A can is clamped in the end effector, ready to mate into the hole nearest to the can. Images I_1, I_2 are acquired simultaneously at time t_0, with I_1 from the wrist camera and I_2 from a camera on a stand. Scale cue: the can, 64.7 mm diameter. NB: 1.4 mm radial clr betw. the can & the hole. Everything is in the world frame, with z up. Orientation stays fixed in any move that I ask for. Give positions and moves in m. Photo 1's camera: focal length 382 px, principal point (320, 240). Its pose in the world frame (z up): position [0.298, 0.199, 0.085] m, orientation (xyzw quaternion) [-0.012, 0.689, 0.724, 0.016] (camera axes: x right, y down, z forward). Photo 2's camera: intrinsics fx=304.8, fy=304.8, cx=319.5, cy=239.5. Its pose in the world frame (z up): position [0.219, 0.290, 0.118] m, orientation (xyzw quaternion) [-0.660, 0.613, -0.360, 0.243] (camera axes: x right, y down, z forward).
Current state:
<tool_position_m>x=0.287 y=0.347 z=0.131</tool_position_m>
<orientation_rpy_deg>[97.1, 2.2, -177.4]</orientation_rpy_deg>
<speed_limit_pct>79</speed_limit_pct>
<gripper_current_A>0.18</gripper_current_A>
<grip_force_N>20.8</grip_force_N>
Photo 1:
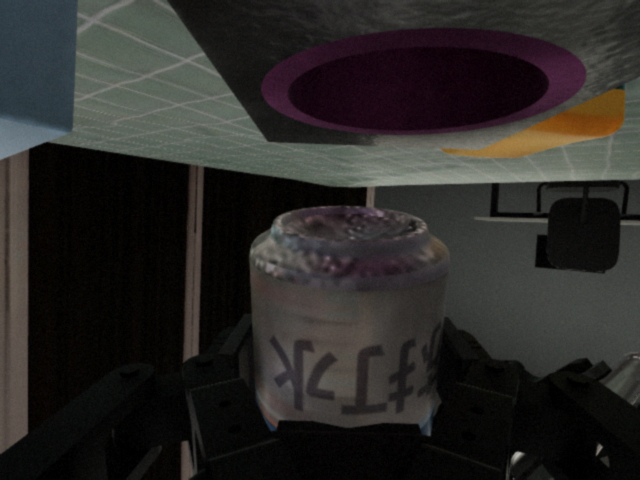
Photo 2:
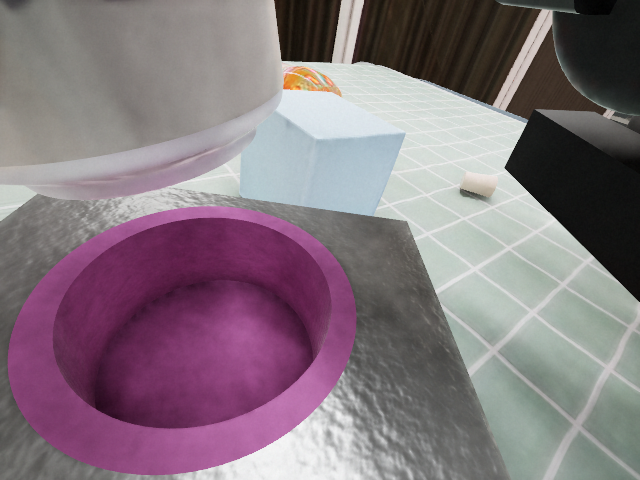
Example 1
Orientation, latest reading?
[97.1, 2.2, -177.4]
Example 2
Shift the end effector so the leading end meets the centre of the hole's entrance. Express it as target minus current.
x=-0.014 y=-0.016 z=-0.034
